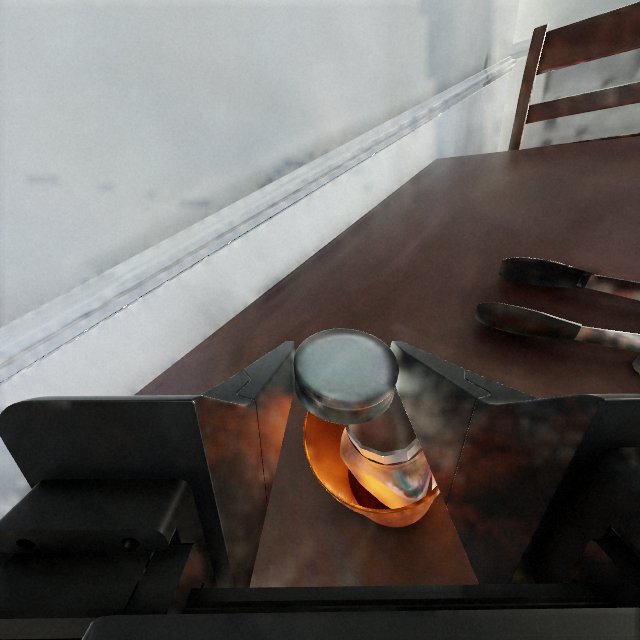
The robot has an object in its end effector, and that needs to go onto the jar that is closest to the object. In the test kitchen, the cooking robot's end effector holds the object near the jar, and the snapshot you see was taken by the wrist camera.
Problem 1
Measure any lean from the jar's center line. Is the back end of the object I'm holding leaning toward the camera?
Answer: No.

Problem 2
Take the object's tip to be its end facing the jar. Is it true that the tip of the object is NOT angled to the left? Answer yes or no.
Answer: no

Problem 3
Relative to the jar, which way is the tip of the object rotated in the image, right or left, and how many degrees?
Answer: Left, 17 degrees

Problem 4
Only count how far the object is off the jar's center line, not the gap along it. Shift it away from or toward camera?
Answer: Toward

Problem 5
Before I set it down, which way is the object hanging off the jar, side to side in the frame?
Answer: Left

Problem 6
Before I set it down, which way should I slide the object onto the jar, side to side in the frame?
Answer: Right

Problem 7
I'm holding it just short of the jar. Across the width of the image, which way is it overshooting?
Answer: To the left.
